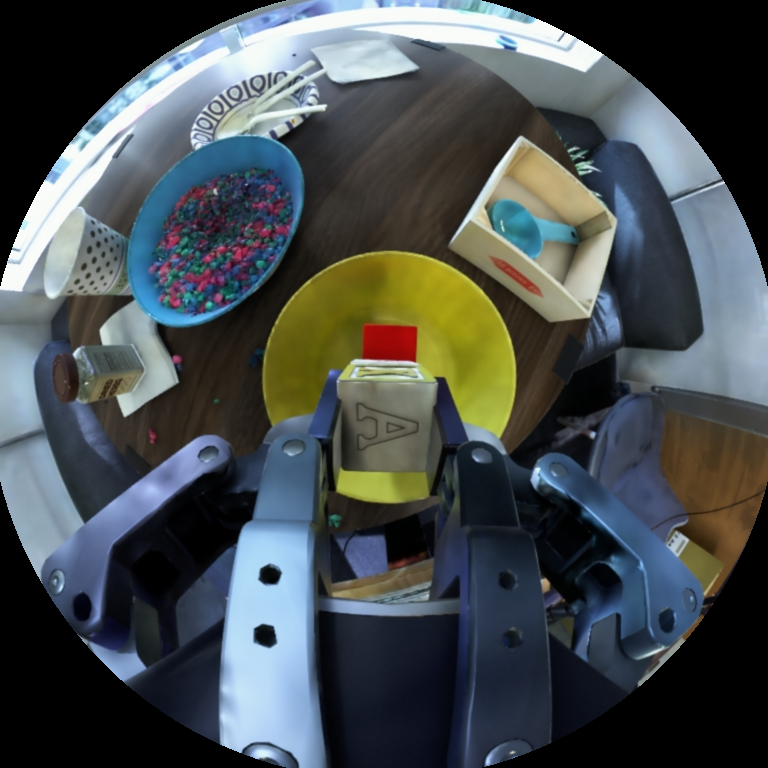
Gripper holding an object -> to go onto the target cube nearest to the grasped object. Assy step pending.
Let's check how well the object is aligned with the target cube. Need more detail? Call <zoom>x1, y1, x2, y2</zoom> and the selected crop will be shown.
<zoom>340, 330, 460, 450</zoom>
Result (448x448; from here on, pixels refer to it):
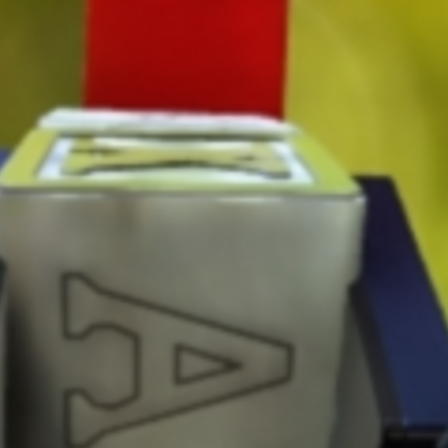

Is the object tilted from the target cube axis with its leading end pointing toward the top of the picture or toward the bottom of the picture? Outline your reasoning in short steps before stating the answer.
Leading end at (169, 266)
30 mm back along its center line: (174, 379)
If it were straight, that would be at (191, 338)
The difference has a component of 41.1 px toward the bottom of the picture
At about 12.04 px/mm, that's 41.1 / 12.04 = 3.4 mm
Its back end leans asin(3.4 / 30) = 7° that way, so its leading end points toward the top of the picture
Answer: Up

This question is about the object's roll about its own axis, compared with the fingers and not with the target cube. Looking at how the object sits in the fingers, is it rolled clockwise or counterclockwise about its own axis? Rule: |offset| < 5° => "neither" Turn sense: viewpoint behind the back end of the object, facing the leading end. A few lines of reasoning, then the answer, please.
Across its leading end, its midline runs from (34, 265) to (304, 268)
Square in the fingers, that would run from (34, 258) to (303, 275)
So it's rolled about 3° counterclockwise
Answer: neither

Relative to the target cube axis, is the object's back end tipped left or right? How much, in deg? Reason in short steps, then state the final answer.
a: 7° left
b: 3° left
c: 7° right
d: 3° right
Leading end at (169, 266)
30 mm back along its center line: (174, 379)
If it were straight, that would be at (191, 338)
The difference has a component of 17.4 px left
At about 12.55 px/mm, that's 17.4 / 12.55 = 1.4 mm
Its back end leans asin(1.4 / 30) = 3° that way, so its leading end points right
Answer: b

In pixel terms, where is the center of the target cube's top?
(167, 253)

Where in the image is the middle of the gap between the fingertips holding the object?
(174, 248)

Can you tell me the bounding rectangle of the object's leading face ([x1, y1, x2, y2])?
[32, 126, 311, 395]

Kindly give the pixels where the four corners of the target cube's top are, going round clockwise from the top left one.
(36, 118), (306, 128), (290, 380), (30, 373)

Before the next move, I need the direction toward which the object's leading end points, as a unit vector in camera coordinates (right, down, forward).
[-0.01, -0.24, 0.97]

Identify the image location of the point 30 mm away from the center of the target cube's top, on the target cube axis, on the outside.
(186, 315)

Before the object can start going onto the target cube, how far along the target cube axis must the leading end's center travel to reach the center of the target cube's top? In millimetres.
Hard to tell from nearly end-on: about 3 to 15 mm. A look from the side would help.

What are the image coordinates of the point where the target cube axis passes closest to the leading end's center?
(170, 263)

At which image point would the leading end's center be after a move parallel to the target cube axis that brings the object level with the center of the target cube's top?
(166, 256)

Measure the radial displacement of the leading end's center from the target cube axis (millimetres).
0.4 mm
